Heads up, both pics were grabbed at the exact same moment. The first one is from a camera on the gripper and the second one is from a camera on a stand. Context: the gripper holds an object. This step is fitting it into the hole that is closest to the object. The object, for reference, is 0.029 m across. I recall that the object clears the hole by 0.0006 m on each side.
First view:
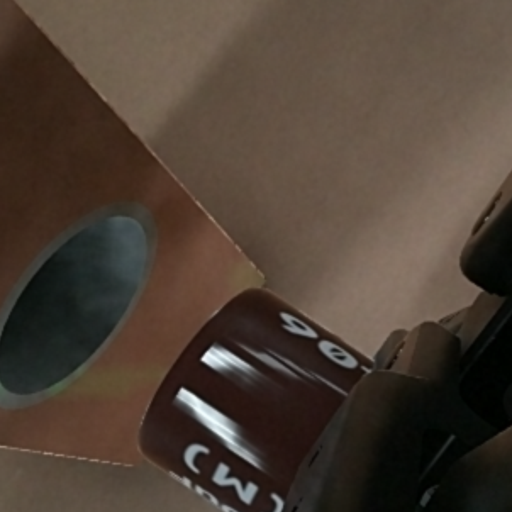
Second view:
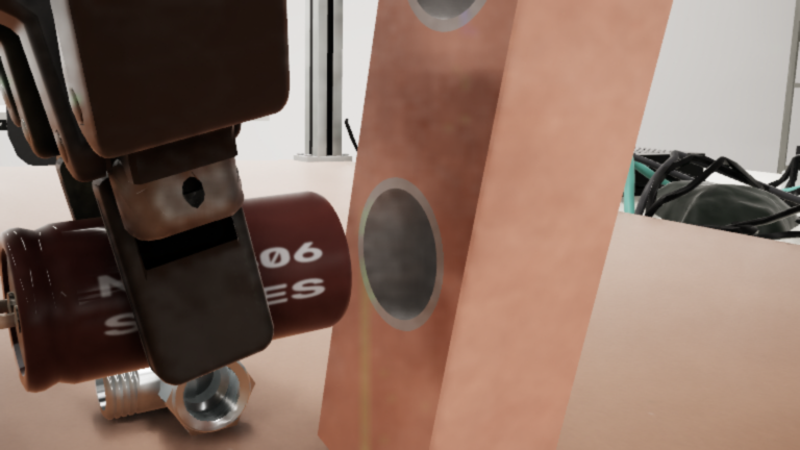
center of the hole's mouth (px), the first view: (76, 306)
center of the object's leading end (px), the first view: (200, 367)
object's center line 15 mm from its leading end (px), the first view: (288, 426)
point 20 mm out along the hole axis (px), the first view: (189, 379)
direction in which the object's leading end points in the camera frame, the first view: [-0.83, -0.56, 0.01]
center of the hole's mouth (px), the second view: (397, 254)
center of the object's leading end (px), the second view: (322, 258)
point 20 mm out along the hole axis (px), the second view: (320, 262)
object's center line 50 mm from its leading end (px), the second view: (72, 301)
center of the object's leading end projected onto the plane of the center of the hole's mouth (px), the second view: (404, 249)
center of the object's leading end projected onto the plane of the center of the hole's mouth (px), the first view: (80, 290)

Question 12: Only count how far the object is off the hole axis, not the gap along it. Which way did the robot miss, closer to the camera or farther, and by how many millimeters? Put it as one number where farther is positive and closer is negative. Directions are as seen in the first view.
-2 mm

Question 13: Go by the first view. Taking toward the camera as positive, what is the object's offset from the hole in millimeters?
2 mm

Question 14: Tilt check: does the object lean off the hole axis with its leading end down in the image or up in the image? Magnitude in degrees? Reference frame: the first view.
up, 1.1 degrees

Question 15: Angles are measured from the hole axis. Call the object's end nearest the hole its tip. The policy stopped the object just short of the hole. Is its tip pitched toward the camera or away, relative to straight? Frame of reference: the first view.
Its tip is pitched toward the camera.
